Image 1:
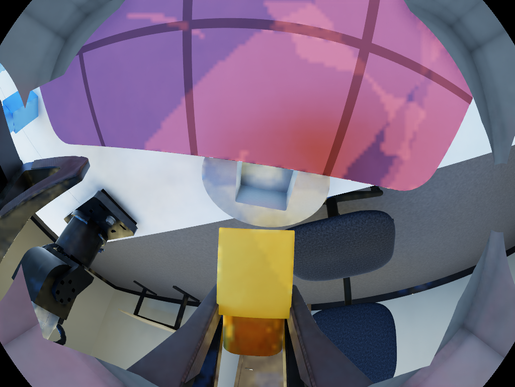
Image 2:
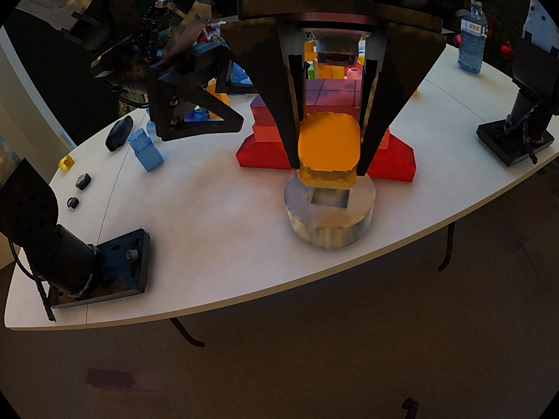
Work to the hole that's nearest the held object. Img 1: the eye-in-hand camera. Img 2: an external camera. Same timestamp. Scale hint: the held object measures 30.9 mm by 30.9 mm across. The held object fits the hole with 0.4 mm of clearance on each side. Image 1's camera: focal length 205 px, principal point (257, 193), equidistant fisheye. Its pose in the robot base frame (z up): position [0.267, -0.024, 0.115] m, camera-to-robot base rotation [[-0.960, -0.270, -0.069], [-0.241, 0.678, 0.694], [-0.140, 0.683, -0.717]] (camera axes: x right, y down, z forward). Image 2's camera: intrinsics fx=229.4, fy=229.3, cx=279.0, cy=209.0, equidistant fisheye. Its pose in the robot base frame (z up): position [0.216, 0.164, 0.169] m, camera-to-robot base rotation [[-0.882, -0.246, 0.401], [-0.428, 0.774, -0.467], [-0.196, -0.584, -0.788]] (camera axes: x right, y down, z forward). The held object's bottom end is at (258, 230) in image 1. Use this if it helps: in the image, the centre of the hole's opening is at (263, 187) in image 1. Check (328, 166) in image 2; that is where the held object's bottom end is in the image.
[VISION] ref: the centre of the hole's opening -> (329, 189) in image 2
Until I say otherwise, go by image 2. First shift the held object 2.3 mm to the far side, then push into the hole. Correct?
No. Swing the held object's tail end 35 degrees to the far side, pivoting on its leading end. Turn it 6 degrees clockwise, as seen from its tail end. Then make that move, and guide it straight in.
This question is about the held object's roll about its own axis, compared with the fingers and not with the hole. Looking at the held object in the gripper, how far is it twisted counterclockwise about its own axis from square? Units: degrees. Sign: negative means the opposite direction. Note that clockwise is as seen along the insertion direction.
2
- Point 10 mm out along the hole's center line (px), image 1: (261, 200)
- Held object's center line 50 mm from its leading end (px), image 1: (253, 328)
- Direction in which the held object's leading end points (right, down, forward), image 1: [0.04, -0.98, 0.20]
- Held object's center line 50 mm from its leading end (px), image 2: (329, 145)
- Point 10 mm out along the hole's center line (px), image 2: (329, 180)
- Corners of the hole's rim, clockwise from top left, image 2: (314, 173), (351, 177), (346, 208), (305, 202)
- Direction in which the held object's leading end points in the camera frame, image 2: [0.20, 0.01, 0.98]
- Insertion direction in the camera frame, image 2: [0.20, 0.58, 0.79]
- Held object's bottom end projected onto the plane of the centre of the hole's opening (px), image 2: (330, 191)
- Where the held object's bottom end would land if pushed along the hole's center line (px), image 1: (264, 190)
